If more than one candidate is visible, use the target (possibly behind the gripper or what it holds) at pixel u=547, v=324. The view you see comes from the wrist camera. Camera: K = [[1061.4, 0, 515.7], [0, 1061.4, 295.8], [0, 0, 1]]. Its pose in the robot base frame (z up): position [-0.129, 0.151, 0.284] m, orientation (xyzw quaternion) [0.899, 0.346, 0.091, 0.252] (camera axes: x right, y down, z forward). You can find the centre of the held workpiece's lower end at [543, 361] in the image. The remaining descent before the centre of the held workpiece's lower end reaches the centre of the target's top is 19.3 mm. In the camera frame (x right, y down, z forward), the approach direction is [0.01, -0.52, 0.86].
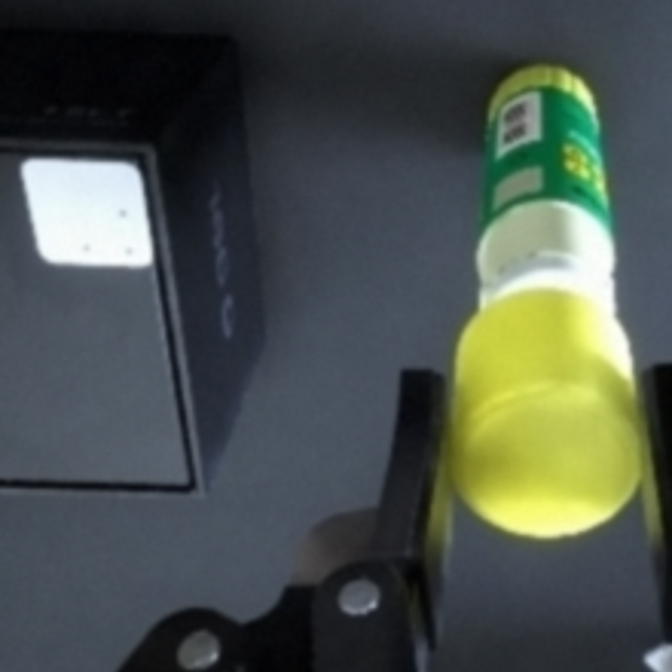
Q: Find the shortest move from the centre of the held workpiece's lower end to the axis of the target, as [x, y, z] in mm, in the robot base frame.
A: [3.8, -2.5, 0.0]
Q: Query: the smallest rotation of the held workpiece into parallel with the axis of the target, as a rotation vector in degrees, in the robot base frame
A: [1, 0, 0]
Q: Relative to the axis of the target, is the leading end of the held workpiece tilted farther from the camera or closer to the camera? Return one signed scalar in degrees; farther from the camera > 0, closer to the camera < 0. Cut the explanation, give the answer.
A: 1
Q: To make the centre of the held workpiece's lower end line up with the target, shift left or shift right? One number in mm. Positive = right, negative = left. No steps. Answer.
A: 1.0
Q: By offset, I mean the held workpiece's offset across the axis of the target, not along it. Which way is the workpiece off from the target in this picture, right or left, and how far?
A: Left, 1.0 mm
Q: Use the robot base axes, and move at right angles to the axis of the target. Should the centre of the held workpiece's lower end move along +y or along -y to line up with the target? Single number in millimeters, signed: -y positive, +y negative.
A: 2.5
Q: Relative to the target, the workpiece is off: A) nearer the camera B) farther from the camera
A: A
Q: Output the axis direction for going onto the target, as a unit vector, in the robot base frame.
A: [0.00, 0.00, -1.00]
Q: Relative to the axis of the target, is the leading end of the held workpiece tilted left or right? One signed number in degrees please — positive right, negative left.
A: -1
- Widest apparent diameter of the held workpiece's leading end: 173 px
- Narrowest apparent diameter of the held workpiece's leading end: 143 px
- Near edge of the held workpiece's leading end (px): [541, 287]
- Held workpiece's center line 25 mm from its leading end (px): [546, 450]
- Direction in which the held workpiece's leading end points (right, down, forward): [0.00, -0.51, 0.86]
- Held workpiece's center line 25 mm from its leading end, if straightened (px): [544, 452]
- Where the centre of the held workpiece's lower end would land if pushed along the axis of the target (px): [542, 305]
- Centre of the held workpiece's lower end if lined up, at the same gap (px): [549, 381]
